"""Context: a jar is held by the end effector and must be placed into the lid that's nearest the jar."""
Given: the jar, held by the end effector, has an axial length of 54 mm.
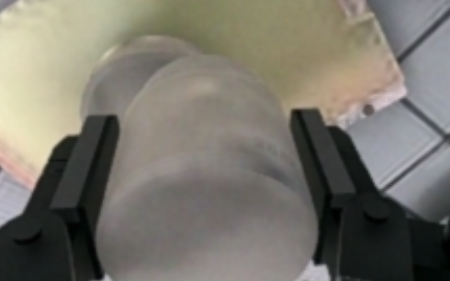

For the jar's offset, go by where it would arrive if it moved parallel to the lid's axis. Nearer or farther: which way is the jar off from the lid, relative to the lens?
Nearer
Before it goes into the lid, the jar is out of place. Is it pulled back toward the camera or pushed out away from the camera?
Pulled back
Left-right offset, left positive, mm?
-15 mm
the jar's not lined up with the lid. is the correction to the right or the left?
to the left
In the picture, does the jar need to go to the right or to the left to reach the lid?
It needs to go to the left.
